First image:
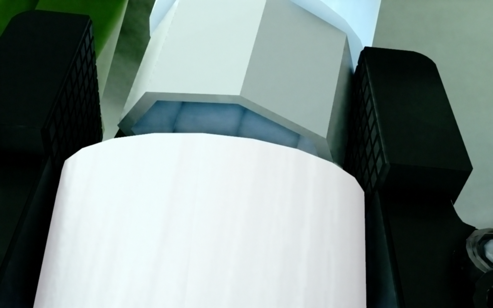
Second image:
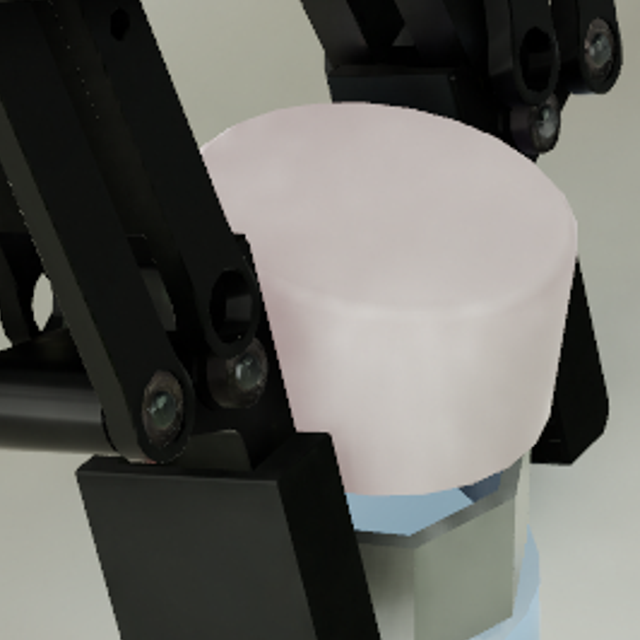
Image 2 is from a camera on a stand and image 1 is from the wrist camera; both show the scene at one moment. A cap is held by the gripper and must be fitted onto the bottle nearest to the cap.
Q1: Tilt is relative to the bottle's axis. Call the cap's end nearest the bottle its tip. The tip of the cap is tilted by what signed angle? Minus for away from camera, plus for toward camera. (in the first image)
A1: +1.9°
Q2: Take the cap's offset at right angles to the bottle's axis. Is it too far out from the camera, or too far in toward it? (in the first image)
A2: Too far in toward the camera, 1.6 mm.
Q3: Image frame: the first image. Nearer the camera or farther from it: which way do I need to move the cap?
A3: Farther from it.
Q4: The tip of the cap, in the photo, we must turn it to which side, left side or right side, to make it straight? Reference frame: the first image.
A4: right
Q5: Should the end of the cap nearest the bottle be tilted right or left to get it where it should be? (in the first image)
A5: right
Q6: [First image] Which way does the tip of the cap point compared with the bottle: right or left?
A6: Left
